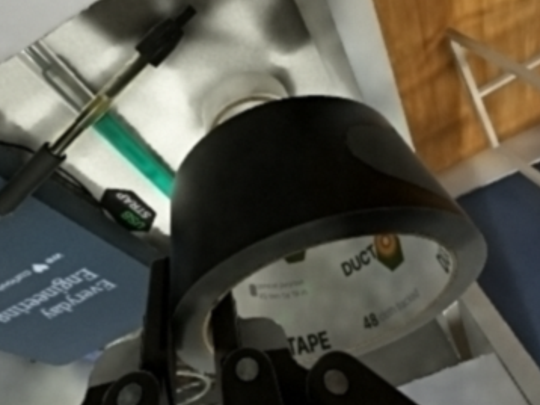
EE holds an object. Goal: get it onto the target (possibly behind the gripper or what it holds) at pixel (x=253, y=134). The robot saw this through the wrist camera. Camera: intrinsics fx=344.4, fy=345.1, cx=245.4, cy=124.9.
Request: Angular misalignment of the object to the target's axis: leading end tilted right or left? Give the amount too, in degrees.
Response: Right, 1°
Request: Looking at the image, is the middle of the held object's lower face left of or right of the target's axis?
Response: Right
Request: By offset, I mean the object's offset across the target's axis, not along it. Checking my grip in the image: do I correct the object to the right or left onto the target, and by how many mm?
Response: Left, 6.9 mm
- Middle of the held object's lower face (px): (289, 190)
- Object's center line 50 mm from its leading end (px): (332, 314)
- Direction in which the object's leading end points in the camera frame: [-0.17, -0.62, 0.77]
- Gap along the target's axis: 39.1 mm
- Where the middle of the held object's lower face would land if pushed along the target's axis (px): (267, 132)
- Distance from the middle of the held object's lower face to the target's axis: 7.2 mm
